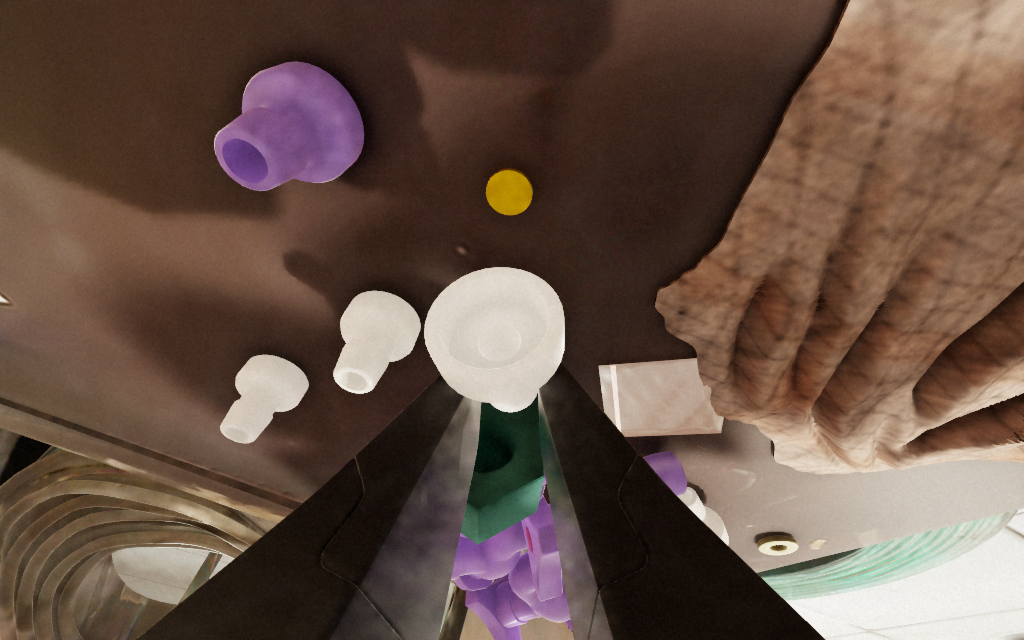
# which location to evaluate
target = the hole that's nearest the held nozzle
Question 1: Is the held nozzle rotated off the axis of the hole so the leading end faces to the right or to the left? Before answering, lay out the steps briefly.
Leading end at (512, 388)
20 mm back along its center line: (499, 342)
If it were straight, that would be at (517, 323)
The difference has a component of 17.6 px to the left
At about 5.17 px/mm, that's 17.6 / 5.17 = 3.4 mm
Its back end leans asin(3.4 / 20) = 10° that way, so its leading end points to the right
=> right
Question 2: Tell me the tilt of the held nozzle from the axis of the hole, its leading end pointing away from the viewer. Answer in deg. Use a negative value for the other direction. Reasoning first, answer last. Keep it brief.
If it were straight, the held nozzle would be seen about 40° from end-on
It's seen about 26° from end-on
Its back end leans 40 - 26 = 14° toward the viewer, so its leading end points away from the viewer
=> 14
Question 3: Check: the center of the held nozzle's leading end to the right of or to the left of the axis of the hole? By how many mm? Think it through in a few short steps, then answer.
Leading end at (512, 388), hole at (483, 441)
Gap along the axis ≈ 31.2 mm
Pushed straight in, it lands at (505, 459)
Its miss has a component of 23.5 px to the right
Scale that way ≈ 3.51 px/mm
Offset = 23.5 / 3.51 = 6.7 mm
=> 6.7 mm right
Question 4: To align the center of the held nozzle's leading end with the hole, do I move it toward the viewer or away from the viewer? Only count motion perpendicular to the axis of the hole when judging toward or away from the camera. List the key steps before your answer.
Leading end at (512, 388), hole at (483, 441)
Gap along the axis ≈ 31.2 mm
Pushed straight in, it lands at (505, 459)
Its miss has a component of 17.8 px toward the viewer
Scale that way ≈ 3.15 px/mm
Offset = 17.8 / 3.15 = 5.7 mm
=> away
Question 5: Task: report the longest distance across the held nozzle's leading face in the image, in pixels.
54
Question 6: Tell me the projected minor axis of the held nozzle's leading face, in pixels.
49
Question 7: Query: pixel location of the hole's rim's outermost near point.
(480, 472)
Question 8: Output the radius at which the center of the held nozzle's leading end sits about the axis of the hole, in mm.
8.7
